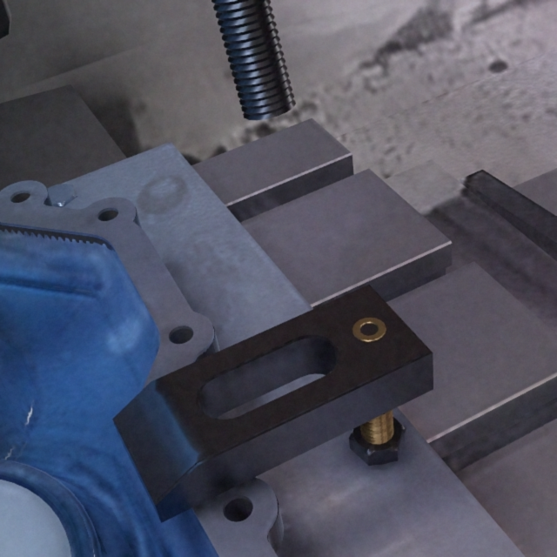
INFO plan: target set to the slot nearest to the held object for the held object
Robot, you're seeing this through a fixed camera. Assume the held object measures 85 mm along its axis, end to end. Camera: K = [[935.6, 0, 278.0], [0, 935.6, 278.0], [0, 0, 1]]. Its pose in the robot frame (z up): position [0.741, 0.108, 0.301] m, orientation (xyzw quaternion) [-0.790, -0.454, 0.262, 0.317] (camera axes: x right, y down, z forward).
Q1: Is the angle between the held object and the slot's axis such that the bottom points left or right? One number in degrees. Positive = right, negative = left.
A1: 5
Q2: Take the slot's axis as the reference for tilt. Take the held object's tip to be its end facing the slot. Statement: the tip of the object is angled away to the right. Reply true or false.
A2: true
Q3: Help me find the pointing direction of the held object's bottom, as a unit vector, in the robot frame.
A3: [0.23, 0.01, -0.97]
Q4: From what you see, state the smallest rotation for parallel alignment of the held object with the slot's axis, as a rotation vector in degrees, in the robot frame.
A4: [-1, 13, 0]
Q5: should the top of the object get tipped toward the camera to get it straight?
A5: yes
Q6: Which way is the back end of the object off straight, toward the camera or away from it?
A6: Away from the camera, by 12°.
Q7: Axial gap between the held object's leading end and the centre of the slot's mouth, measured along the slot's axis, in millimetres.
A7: 89.8 mm
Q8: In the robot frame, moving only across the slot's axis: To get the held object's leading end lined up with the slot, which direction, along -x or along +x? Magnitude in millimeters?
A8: +x, 8.5 mm
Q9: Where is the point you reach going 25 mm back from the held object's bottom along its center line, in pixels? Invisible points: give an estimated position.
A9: (246, 19)
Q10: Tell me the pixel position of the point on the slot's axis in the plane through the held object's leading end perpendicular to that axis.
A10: (224, 145)
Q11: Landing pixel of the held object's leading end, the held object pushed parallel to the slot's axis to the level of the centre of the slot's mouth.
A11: (304, 338)
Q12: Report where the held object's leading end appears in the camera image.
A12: (269, 108)
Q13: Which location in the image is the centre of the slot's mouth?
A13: (269, 375)
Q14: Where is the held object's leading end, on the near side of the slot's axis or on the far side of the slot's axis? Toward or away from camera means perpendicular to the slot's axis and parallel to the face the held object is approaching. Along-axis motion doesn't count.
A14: far side
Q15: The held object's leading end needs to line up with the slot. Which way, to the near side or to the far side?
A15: near side
